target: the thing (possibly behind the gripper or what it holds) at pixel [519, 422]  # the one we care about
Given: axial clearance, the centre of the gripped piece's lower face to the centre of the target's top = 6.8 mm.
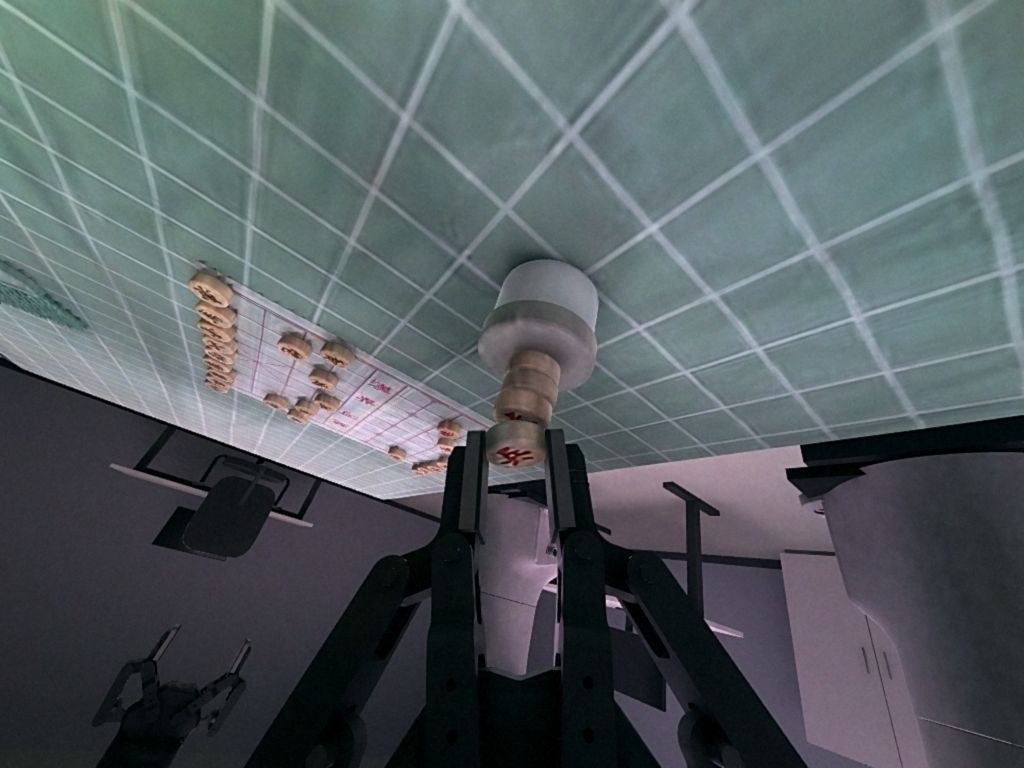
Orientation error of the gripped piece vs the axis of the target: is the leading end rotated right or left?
left
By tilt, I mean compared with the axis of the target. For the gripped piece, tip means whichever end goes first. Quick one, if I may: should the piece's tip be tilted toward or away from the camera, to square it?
Toward
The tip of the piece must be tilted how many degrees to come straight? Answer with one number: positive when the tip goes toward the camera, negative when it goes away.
+7.1°
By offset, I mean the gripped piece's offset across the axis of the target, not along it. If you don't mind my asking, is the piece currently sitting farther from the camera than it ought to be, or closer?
closer
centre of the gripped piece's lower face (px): (515, 434)
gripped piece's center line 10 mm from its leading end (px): (516, 456)
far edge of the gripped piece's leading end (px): (512, 448)
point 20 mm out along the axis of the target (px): (508, 467)
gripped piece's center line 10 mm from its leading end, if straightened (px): (509, 457)
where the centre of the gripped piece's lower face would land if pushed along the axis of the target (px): (519, 419)
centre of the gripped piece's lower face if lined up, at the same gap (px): (516, 437)
